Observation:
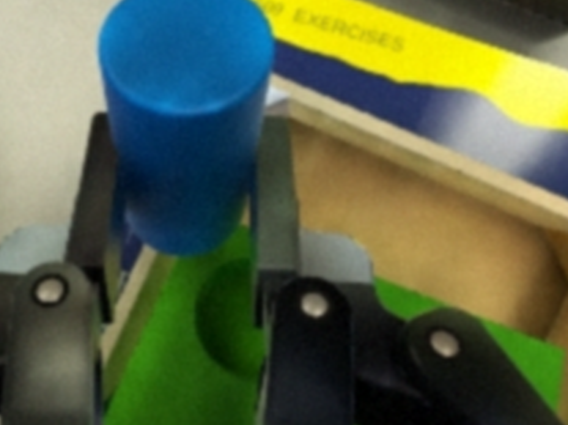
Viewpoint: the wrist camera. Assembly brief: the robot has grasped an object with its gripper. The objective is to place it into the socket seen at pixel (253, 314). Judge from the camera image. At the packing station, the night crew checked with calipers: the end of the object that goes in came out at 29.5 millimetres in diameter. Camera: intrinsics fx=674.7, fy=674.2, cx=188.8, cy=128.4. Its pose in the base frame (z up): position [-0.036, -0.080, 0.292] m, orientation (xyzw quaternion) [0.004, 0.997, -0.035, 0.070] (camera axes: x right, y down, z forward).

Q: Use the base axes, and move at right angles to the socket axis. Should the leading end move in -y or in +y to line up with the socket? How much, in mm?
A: 18.7 mm +y

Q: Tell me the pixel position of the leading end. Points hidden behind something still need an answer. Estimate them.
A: (184, 199)

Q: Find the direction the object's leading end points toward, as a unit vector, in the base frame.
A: [0.13, 0.47, -0.87]

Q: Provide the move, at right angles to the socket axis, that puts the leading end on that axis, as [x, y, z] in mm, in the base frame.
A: [-18.2, 18.7, 7.3]

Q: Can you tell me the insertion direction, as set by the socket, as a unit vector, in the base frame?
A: [0.12, 0.46, -0.88]

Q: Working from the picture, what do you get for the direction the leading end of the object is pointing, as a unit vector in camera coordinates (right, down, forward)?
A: [-0.01, 0.53, 0.85]

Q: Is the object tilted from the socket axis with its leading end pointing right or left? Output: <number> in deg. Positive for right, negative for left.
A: 0

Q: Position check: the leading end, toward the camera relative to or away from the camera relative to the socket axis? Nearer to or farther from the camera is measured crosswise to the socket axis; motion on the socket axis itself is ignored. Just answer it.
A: away

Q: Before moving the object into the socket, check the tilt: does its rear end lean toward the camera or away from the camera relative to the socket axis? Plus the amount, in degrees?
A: 1 deg away

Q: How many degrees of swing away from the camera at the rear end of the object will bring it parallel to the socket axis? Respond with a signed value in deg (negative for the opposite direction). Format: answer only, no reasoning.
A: -1

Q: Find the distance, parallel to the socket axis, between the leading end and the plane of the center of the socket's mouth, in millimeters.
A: 22.1 mm

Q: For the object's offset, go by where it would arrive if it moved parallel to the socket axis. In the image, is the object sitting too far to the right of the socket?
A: No

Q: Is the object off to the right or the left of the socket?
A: It's off to the left.

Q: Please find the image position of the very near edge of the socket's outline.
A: (249, 377)

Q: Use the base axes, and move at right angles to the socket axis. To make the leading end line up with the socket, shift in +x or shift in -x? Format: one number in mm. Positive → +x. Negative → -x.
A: -18.2

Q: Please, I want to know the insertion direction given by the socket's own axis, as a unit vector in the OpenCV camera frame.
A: [0.00, 0.52, 0.85]

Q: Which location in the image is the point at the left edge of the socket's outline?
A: (193, 307)

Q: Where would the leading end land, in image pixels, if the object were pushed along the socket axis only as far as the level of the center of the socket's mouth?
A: (185, 235)
